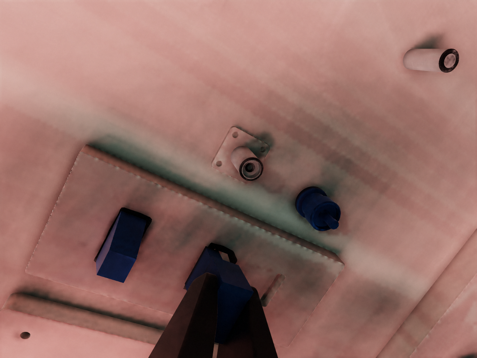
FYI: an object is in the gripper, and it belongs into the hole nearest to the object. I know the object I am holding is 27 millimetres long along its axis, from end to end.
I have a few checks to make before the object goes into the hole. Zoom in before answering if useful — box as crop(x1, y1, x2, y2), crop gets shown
crop(150, 210, 270, 330)
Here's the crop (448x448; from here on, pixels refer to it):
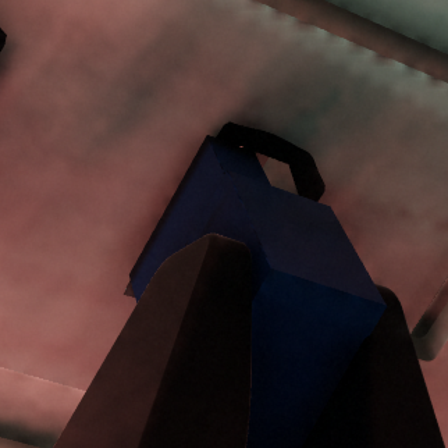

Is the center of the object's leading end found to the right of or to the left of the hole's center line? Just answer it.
Left

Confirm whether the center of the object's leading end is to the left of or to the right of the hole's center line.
Left

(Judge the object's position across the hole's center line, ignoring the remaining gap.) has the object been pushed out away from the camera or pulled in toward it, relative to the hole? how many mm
pulled in toward the camera, 3 mm

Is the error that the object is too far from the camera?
No

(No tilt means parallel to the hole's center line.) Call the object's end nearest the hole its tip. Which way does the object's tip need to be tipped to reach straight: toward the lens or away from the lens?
Toward the lens, by 2°.

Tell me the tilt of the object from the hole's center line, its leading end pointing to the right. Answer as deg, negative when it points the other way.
-5

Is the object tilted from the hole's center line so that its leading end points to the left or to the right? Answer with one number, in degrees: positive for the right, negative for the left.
-5
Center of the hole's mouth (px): (234, 228)
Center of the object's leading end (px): (204, 217)
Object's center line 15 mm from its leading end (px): (238, 304)
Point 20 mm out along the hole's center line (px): (267, 357)
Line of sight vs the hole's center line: 37°

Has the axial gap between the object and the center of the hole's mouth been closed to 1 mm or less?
Yes
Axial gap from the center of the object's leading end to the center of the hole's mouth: 1 mm
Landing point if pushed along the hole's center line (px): (203, 212)
